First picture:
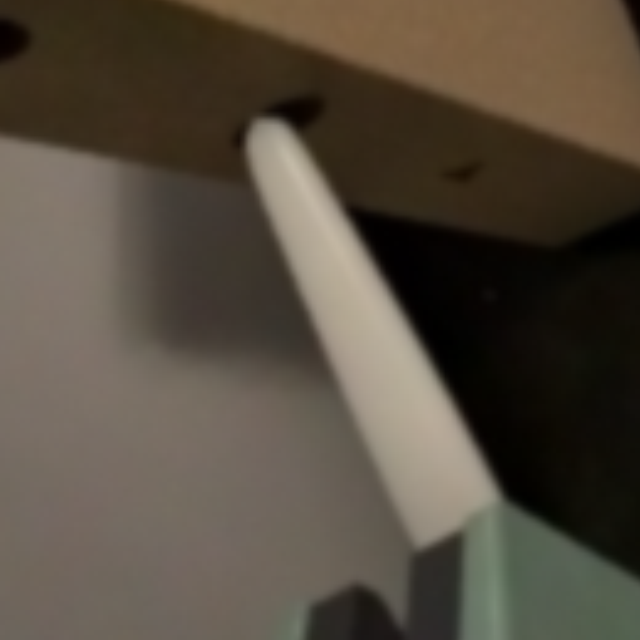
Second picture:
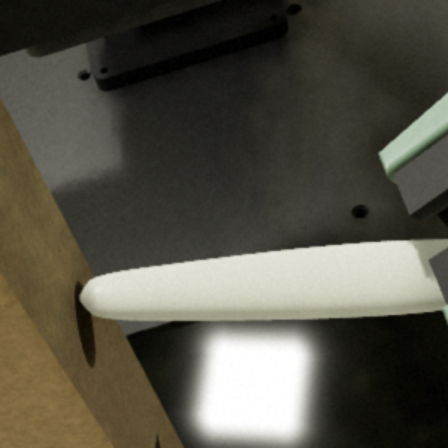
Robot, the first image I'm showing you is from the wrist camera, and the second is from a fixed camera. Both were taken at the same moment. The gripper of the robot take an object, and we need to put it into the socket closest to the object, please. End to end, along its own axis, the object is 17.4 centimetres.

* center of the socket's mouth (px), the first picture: [279, 123]
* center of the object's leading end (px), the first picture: [258, 120]
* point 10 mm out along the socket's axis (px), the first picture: [296, 201]
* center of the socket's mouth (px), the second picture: [85, 324]
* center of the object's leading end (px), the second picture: [80, 298]
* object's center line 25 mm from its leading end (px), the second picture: [250, 287]
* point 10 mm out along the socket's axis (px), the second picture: [150, 308]
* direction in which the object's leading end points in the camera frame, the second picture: [-0.98, 0.09, -0.18]
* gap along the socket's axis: 1.0 mm
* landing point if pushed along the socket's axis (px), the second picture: [73, 299]
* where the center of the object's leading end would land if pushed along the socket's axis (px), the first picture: [256, 112]

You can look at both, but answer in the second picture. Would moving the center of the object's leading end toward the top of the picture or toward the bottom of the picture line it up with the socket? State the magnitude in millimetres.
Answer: 3.7 mm down

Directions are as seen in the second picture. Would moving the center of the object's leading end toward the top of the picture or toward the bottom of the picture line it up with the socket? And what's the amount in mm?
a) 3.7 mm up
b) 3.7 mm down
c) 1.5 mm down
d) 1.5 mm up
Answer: b

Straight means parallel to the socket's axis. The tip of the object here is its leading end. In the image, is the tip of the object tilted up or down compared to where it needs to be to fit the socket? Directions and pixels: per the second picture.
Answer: up

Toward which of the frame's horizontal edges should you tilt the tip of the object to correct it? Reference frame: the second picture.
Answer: Toward the bottom edge

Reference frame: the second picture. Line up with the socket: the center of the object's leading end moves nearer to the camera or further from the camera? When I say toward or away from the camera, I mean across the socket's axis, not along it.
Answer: further

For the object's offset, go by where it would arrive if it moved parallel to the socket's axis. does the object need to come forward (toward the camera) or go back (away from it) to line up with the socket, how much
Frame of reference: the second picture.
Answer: back, 3.2 mm

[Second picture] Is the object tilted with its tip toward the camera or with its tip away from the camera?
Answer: It's tilted 16.7° with its tip toward the camera.

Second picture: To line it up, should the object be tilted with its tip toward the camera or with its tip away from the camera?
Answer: Tilt it 16.7° with its tip away from the camera.

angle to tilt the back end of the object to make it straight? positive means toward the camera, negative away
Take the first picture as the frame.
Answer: +13.1°

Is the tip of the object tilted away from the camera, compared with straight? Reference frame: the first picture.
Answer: No
